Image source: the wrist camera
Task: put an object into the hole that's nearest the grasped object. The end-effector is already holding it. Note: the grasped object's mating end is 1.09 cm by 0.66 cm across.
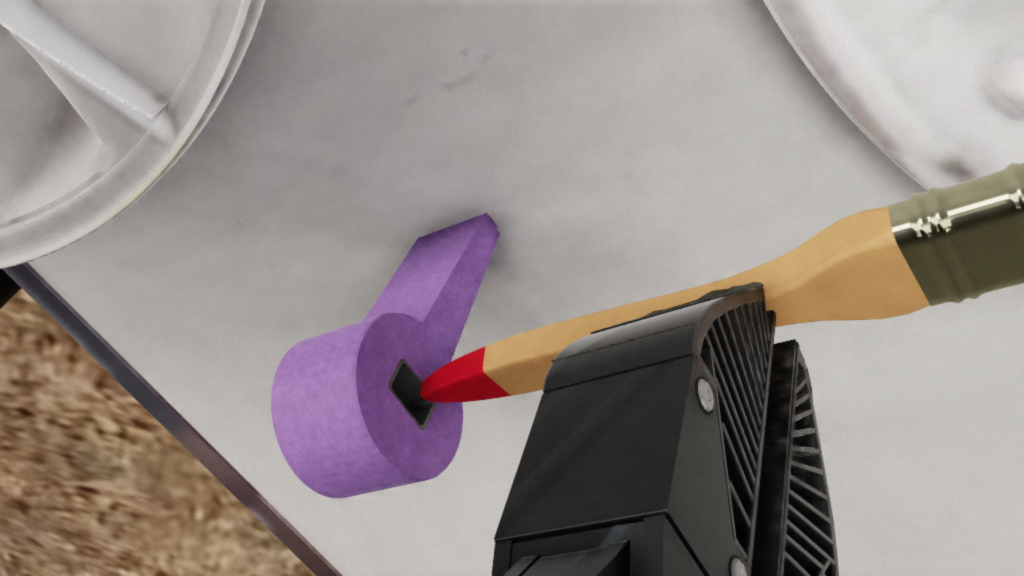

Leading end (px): x=425, y=391
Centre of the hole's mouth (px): x=412, y=394
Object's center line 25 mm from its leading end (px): x=519, y=365
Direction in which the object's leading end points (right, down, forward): [-0.83, 0.27, 0.49]

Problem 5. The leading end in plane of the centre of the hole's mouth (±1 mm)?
Yes
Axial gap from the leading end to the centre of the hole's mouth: 0.2 mm
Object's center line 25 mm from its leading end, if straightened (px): x=519, y=365
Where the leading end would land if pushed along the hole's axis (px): x=424, y=391

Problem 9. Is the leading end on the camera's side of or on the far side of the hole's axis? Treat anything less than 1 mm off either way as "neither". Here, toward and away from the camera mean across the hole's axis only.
Far side

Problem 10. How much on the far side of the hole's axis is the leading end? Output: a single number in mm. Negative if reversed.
+4.2

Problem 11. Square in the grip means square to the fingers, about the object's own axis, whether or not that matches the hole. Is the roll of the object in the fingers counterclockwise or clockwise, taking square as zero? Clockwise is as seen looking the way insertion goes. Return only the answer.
Counterclockwise

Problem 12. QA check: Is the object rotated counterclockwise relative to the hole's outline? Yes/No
Yes
